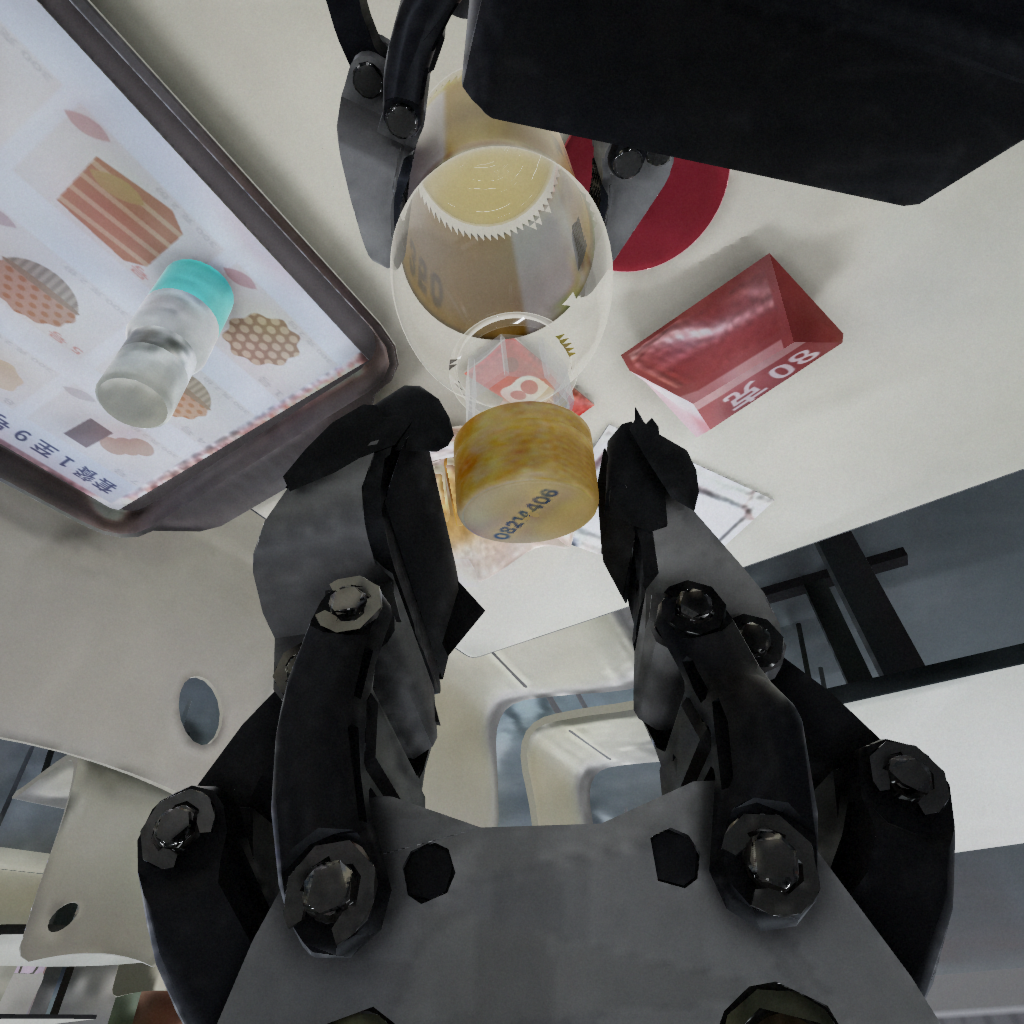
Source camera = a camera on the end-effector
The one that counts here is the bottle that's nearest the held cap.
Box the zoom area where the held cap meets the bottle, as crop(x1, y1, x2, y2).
crop(390, 330, 600, 540)
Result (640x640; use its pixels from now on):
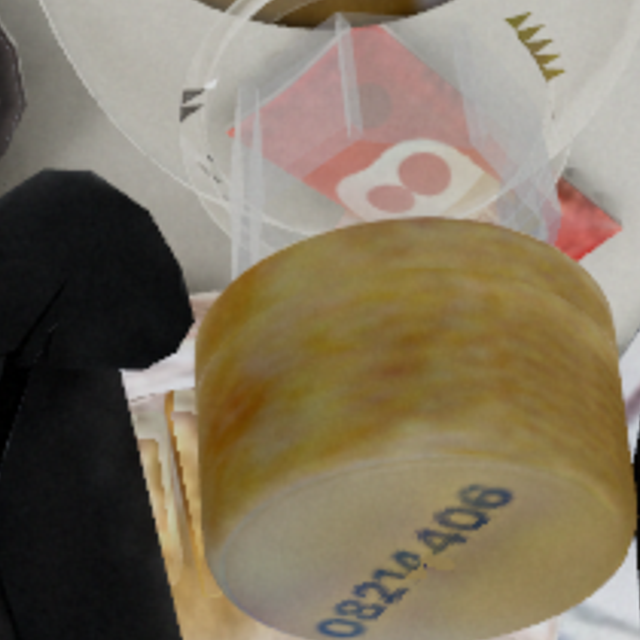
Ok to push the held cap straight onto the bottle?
Not yet. Swing the held cap's back end 13° toward the viewer, pivoting on its leading end. Shift the held cap 3.1 mm toward the viewer. Then slide it straight on.
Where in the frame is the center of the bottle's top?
(396, 258)
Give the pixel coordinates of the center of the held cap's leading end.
(403, 347)
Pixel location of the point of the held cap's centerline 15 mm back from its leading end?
(420, 534)
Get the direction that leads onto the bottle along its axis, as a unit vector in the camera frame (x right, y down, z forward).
[-0.06, -0.74, 0.67]
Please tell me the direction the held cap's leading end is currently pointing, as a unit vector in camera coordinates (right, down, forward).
[-0.06, -0.87, 0.48]
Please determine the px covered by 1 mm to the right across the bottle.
14.2
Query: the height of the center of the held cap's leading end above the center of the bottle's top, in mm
5.9 mm
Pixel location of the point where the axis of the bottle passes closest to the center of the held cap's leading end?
(402, 313)
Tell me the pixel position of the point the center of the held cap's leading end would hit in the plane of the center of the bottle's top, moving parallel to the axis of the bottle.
(397, 292)
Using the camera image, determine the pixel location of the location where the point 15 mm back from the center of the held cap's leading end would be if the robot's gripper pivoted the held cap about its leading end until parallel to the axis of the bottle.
(421, 502)
